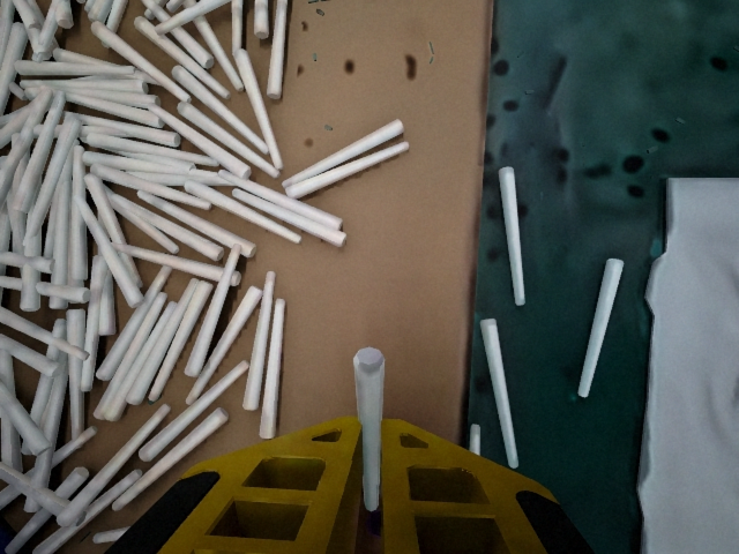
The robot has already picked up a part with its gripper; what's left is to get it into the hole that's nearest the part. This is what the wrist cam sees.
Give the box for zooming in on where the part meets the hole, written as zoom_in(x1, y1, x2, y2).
zoom_in(310, 414, 450, 554)
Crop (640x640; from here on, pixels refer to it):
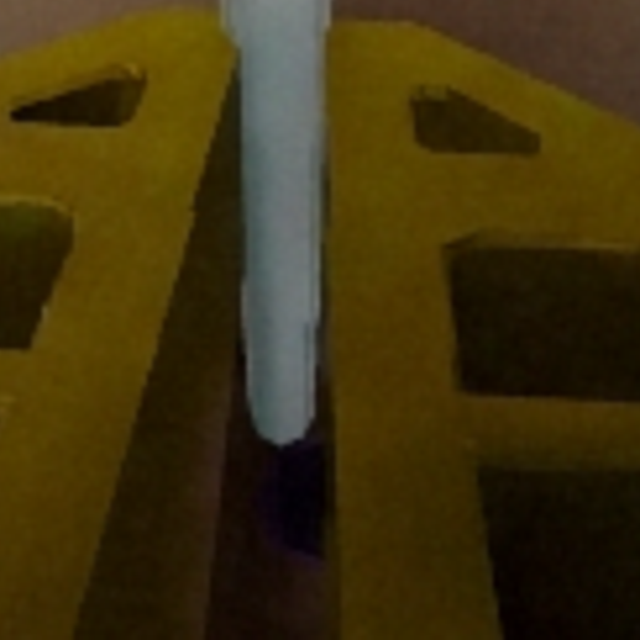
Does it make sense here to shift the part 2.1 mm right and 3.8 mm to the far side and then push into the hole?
Not yet. That move goes the wrong way. Tilt the part's back end 5.2° to the far side, pivoting on its leading end. Move the part 2.1 mm right and 3.8 mm to the near side. Then slide it straight in.
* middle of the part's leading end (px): (281, 421)
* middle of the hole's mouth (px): (320, 500)
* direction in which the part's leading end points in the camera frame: [0.01, 0.84, 0.54]
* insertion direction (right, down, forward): [0.02, 0.89, 0.46]
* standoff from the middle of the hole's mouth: 1.0 mm
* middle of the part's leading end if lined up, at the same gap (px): (320, 488)
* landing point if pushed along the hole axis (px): (282, 432)
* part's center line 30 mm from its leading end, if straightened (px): (273, 25)
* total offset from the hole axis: 4.3 mm
